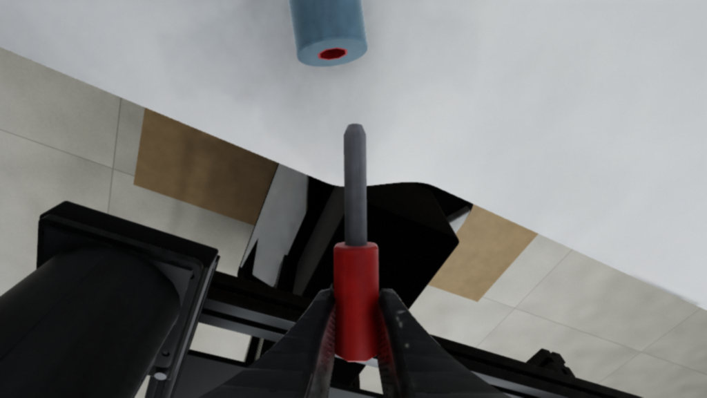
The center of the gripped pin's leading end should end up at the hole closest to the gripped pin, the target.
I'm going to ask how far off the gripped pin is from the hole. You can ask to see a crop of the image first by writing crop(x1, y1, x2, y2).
crop(220, 30, 430, 240)
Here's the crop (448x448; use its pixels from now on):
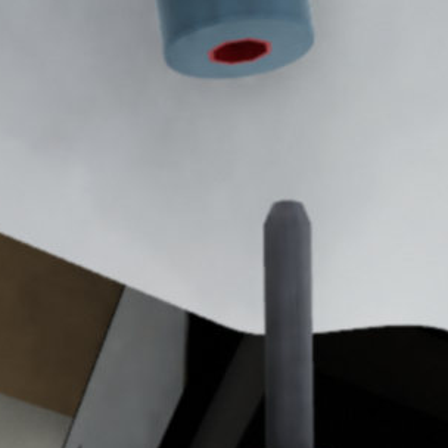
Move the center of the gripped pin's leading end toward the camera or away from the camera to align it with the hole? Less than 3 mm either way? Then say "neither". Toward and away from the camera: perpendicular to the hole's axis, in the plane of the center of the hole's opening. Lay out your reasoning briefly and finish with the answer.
Leading end at (287, 203), hole at (239, 52)
Gap along the axis ≈ 25.4 mm
Pushed straight in, it lands at (265, 48)
Its miss has a component of 0.2 px away from the camera
Scale that way ≈ 2.25 px/mm
Offset = 0.2 / 2.25 = 0.1 mm
Answer: neither
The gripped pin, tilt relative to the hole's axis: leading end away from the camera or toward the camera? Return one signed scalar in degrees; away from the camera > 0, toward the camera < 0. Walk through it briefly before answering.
If it were straight, the gripped pin would be seen about 82° from end-on
It's seen about 78° from end-on
Its rear end leans 82 - 78 = 4° toward the camera, so its leading end points away from the camera
Answer: 4
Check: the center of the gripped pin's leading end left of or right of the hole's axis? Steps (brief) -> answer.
Leading end at (287, 203), hole at (239, 52)
Gap along the axis ≈ 25.4 mm
Pushed straight in, it lands at (265, 48)
Its miss has a component of 25.8 px right
Scale that way ≈ 6.05 px/mm
Offset = 25.8 / 6.05 = 4.3 mm
Answer: right
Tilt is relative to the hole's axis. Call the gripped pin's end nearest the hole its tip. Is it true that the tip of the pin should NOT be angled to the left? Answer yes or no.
no
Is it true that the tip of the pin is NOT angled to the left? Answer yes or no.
yes
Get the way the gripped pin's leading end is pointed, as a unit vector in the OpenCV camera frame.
[-0.01, -1.00, -0.03]
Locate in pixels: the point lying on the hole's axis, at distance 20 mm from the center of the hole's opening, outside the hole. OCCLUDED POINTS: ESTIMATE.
(257, 174)
